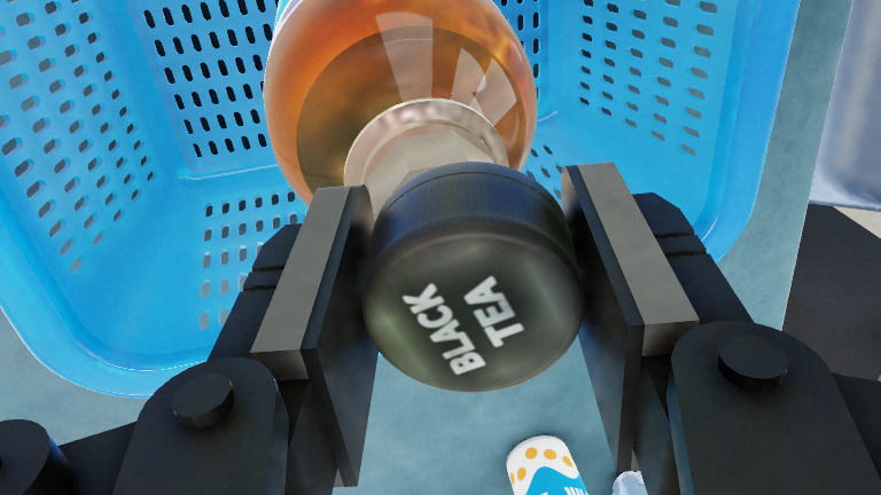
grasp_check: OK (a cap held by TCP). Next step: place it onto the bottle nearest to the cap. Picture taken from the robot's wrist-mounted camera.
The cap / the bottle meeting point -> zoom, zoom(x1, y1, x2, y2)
zoom(310, 80, 600, 370)
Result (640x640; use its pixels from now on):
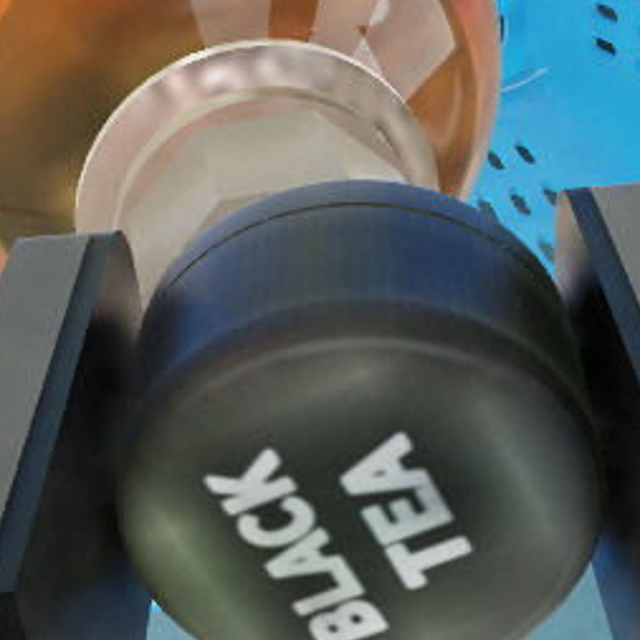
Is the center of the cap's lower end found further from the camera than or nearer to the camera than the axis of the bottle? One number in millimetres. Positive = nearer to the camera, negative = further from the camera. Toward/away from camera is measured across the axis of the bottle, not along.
1.7
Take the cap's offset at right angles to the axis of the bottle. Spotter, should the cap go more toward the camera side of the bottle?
No
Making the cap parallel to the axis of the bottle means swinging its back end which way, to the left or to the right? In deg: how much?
11° right
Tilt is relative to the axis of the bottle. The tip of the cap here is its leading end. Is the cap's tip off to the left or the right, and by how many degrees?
The right, 11°
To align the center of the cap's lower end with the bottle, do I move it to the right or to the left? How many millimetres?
2.4 mm left
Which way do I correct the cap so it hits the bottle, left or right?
left
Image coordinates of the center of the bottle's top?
[298, 324]
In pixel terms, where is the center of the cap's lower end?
[354, 374]
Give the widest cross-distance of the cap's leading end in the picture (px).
437
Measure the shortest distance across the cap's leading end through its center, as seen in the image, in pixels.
361
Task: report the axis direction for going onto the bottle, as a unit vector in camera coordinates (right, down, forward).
[-0.18, -0.54, 0.82]
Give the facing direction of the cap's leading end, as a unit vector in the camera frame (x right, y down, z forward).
[0.02, -0.56, 0.83]
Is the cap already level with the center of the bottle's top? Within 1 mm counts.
No
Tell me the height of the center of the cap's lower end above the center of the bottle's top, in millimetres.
11.2
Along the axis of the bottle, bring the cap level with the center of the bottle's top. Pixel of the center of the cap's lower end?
[321, 294]
